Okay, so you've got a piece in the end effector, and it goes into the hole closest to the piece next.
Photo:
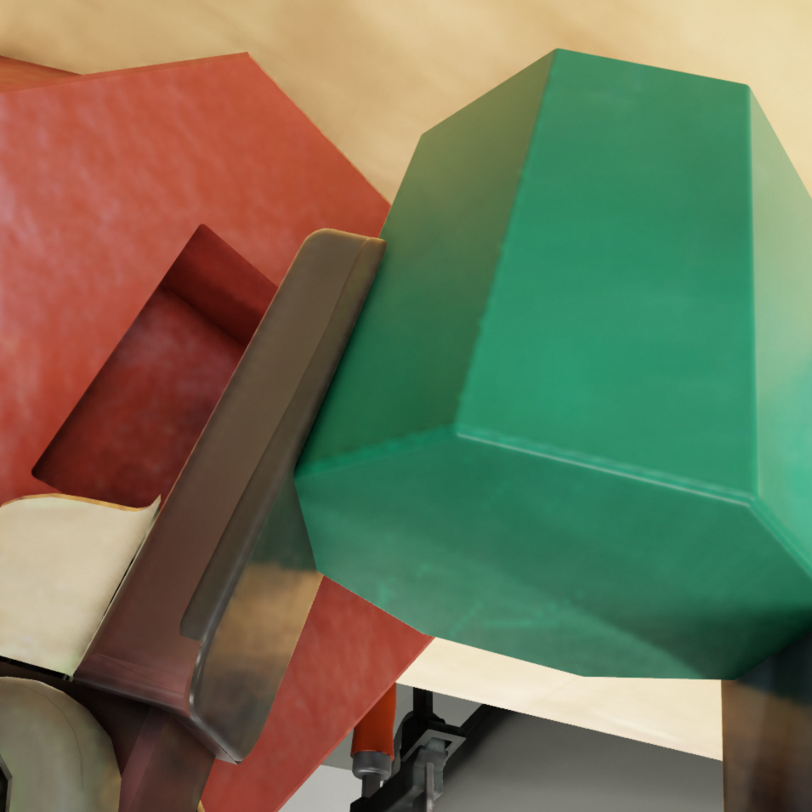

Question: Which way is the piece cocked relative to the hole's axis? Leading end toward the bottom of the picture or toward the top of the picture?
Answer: Down
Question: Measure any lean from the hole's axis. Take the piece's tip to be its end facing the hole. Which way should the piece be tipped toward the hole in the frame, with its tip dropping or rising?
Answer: rising
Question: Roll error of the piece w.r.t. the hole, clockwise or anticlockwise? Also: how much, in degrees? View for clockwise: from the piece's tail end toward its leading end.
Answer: 0°
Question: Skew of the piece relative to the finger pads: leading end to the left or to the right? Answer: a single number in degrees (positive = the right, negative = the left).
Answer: -46
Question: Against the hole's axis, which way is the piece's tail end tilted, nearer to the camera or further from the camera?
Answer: Further
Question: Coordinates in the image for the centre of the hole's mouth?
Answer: (245, 419)
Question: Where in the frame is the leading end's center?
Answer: (417, 424)
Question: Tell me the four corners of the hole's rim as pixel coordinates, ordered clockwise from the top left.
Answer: (201, 221), (390, 383), (288, 614), (28, 474)
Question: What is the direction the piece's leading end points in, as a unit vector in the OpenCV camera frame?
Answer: [-0.73, 0.24, 0.64]
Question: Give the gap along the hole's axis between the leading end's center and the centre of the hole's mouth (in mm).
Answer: 33.8 mm
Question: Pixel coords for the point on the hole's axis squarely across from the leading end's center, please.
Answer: (415, 390)
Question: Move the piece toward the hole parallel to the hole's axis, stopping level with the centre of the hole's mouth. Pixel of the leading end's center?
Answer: (246, 445)
